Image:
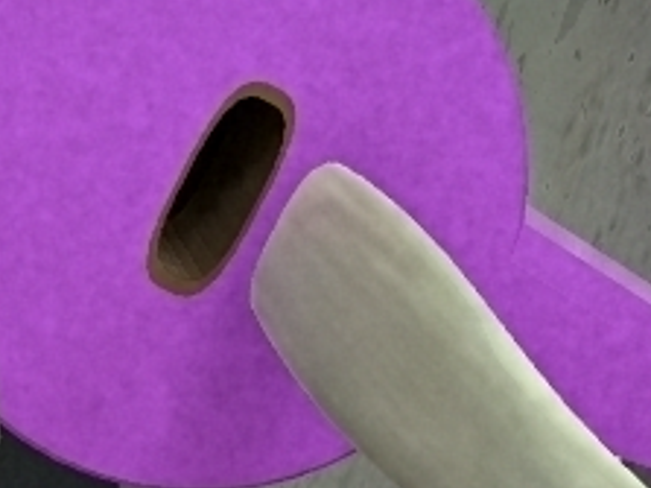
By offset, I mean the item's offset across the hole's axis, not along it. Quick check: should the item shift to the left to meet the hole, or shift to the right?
It should shift to the left.
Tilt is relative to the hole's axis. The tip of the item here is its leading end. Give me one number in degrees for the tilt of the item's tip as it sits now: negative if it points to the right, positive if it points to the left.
+3.1°
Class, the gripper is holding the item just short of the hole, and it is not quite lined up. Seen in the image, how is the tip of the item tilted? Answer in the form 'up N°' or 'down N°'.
up 3.2°
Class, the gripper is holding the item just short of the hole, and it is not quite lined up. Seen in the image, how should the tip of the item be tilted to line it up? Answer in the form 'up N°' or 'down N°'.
down 3.2°
